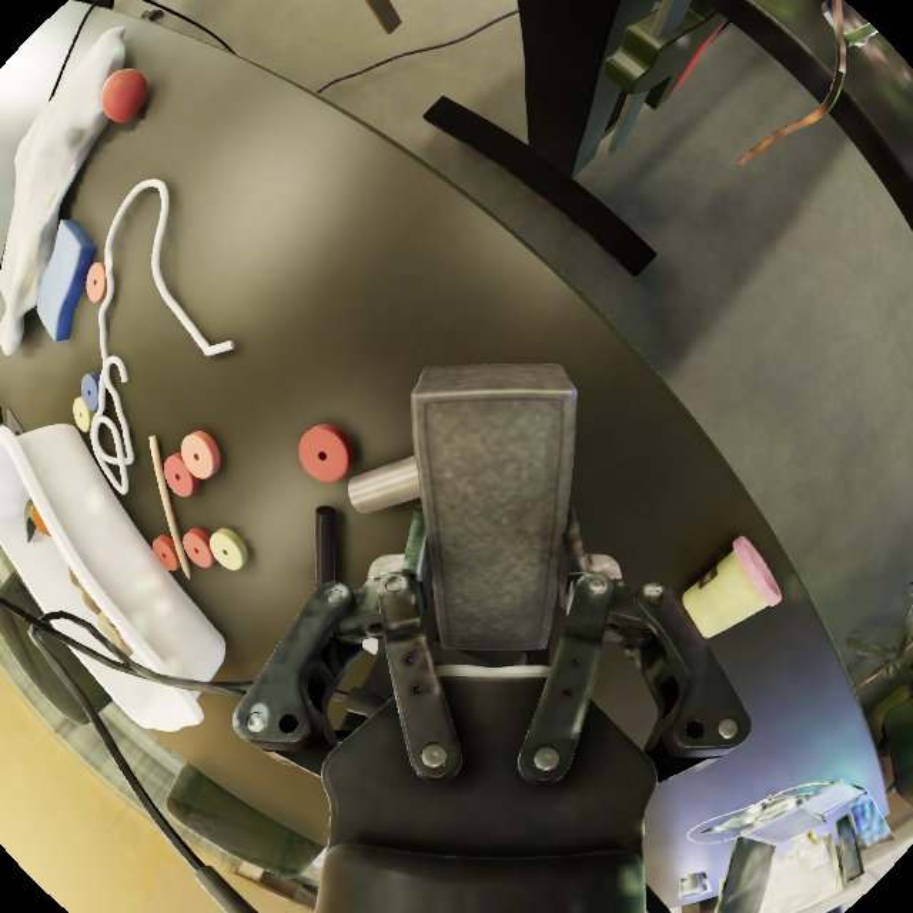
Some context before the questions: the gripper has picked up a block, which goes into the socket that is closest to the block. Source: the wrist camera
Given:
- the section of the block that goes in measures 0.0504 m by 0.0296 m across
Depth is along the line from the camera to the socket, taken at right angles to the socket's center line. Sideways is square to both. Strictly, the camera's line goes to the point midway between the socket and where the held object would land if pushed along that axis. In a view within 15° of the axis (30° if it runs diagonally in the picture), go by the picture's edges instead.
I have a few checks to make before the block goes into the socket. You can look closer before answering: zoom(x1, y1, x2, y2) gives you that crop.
zoom(270, 260, 840, 830)
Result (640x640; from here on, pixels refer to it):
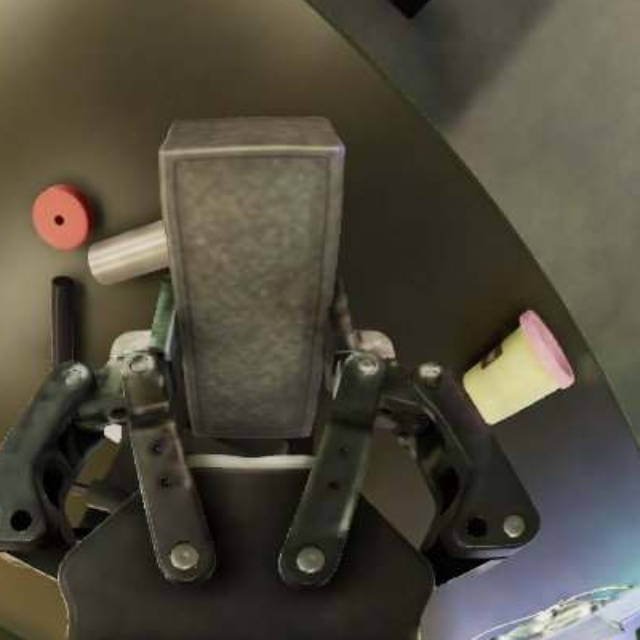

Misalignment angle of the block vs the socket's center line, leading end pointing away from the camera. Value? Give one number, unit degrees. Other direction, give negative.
16

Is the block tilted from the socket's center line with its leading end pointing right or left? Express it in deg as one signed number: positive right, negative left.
20

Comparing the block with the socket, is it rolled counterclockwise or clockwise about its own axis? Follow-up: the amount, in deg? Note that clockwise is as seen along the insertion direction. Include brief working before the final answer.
Across its leading end, its midline runs from [195, 412] to [307, 412]
Matched to the socket, that would run from [197, 405] to [307, 420]
So it's rolled about 10° counterclockwise
=> 10° counterclockwise
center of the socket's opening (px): [237, 444]
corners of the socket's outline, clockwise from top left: [194, 401], [288, 441], [282, 488], [177, 445]
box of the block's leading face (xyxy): [192, 388, 310, 439]
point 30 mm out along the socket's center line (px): [264, 405]
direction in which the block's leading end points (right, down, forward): [0.05, 0.88, 0.47]
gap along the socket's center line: 22.9 mm
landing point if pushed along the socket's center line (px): [231, 442]
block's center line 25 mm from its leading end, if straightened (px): [276, 376]
